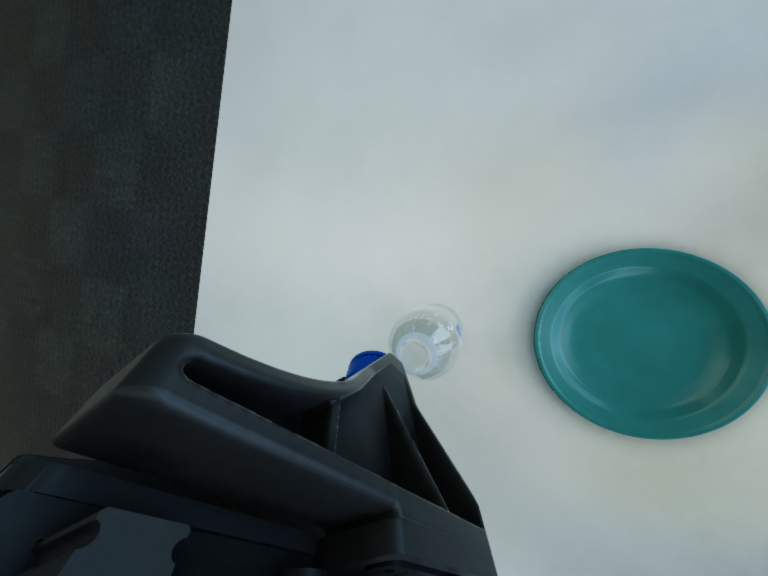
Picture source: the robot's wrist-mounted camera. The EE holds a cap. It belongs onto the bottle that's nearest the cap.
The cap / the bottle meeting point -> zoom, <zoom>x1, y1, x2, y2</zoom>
<zoom>320, 310, 440, 430</zoom>
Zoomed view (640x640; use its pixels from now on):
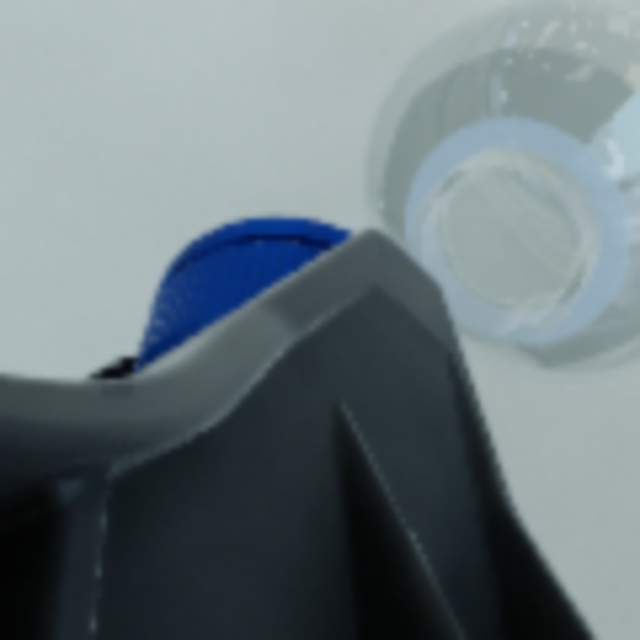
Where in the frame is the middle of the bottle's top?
[494, 255]
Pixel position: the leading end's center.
[293, 327]
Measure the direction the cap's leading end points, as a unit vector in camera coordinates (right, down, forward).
[0.11, -0.43, 0.90]
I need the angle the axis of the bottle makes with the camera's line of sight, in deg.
20 degrees
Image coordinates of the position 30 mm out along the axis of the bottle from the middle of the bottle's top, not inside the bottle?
[437, 328]
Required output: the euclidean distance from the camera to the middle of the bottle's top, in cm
19.5 cm
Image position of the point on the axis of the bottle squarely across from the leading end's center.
[407, 365]
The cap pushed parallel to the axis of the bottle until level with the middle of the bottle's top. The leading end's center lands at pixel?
[402, 227]
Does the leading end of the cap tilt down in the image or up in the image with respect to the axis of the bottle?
Up
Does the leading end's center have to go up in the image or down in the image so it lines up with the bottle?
Down
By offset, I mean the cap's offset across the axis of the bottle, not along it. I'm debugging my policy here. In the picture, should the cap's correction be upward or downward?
Downward
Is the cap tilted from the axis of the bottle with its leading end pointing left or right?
Left
